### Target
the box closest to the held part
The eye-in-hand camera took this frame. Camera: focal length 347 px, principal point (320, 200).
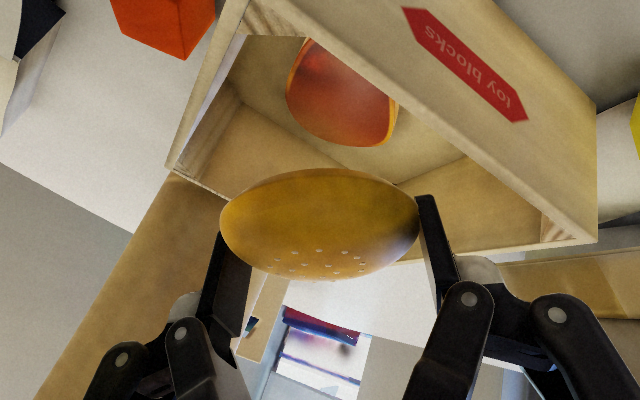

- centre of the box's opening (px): (332, 196)
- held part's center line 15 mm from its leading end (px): (322, 253)
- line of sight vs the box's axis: 63.6°
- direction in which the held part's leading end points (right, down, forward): [-0.05, -0.85, 0.52]
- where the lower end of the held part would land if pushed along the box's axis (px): (330, 188)
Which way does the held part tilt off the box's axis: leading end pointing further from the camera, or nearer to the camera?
further
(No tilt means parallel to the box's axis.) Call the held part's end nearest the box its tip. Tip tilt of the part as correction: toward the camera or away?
As correction, the tip should be tilted 7.6° toward the camera.
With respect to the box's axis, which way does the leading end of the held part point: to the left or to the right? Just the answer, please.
left
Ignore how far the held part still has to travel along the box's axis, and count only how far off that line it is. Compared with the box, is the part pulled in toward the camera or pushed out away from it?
Pulled in
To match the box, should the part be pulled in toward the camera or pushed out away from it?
Pushed out
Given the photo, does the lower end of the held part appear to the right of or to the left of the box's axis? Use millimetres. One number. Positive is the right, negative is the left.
-1.8
